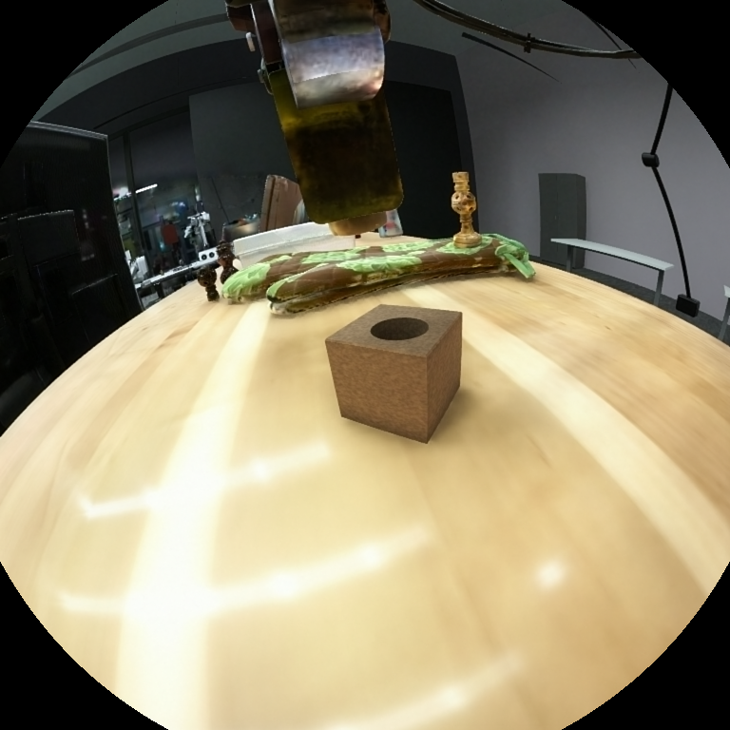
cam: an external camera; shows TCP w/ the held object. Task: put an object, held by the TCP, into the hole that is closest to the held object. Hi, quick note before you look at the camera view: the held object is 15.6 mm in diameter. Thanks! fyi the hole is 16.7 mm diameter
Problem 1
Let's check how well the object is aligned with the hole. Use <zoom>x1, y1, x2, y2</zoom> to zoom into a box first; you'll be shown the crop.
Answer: <zoom>270, 210, 440, 380</zoom>
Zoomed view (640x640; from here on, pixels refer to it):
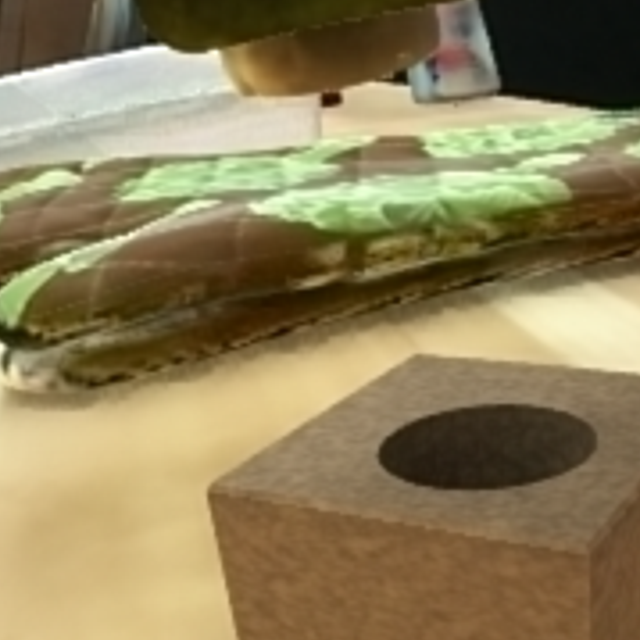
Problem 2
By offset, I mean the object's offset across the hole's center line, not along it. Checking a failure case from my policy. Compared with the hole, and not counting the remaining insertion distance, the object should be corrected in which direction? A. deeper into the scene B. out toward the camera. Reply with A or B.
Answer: B
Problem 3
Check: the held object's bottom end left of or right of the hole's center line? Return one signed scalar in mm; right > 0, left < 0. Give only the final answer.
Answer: -8
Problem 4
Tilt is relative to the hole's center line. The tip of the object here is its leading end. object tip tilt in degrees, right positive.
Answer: 4.2
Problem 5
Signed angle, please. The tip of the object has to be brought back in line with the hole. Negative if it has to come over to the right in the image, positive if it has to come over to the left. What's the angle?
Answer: 4.2°
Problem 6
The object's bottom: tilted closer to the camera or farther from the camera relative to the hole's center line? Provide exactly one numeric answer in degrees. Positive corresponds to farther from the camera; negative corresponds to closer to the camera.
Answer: 12.8
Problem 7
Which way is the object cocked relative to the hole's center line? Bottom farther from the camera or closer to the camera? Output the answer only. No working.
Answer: farther
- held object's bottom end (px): (337, 72)
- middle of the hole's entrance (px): (487, 443)
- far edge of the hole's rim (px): (478, 405)
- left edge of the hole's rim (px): (376, 454)
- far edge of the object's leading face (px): (337, 48)
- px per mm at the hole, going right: 13.2
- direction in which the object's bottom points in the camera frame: [0.20, 0.73, 0.66]
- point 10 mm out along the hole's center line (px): (476, 316)
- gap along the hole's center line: 28 mm
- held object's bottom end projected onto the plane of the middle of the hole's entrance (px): (385, 438)
